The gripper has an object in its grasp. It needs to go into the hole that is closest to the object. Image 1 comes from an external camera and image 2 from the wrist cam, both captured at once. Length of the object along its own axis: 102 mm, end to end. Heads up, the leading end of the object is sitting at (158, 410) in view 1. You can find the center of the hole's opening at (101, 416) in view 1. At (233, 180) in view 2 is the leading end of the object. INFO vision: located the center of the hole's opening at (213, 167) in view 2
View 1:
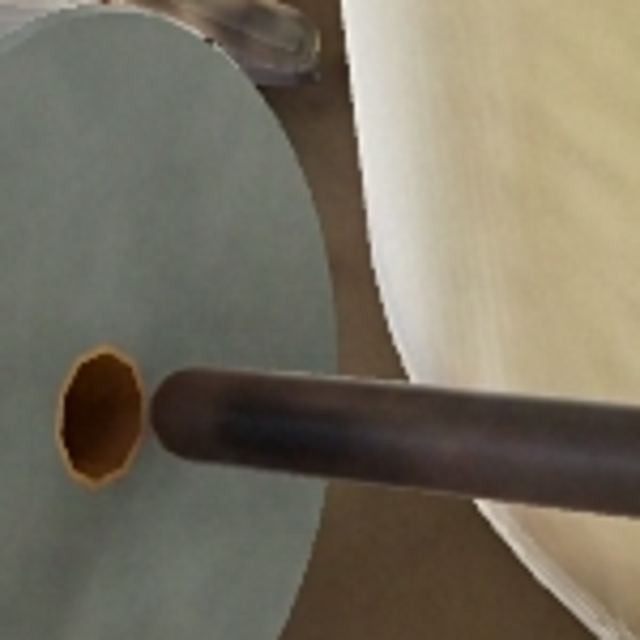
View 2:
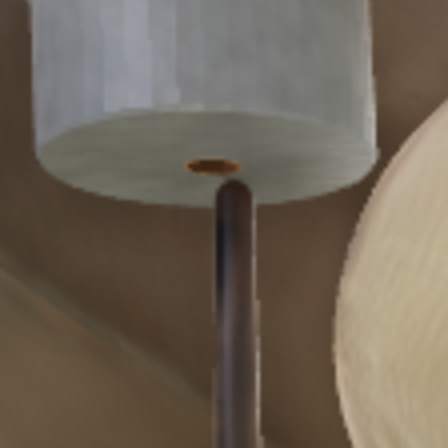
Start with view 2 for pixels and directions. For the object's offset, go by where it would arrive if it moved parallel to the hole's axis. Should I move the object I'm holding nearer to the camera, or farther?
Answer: I should move it nearer.
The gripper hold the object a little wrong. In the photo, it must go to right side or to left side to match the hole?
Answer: Left side
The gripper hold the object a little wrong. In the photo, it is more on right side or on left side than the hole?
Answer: Right side
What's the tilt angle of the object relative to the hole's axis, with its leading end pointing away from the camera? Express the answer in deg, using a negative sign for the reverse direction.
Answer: 1
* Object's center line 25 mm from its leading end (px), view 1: (570, 449)
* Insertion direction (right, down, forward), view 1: [-0.79, -0.08, 0.60]
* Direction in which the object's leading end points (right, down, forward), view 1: [-0.78, -0.07, 0.62]
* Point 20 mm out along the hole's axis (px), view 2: (220, 325)
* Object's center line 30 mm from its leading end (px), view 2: (243, 412)
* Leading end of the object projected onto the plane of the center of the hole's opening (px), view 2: (233, 172)
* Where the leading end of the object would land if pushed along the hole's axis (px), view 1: (142, 408)
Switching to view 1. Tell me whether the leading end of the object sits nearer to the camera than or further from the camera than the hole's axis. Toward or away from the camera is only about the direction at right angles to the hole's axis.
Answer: Further
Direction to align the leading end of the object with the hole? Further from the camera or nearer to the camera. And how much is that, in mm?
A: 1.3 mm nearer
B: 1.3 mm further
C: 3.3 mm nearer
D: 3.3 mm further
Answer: C
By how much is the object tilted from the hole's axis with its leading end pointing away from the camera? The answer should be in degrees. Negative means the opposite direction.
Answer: 1
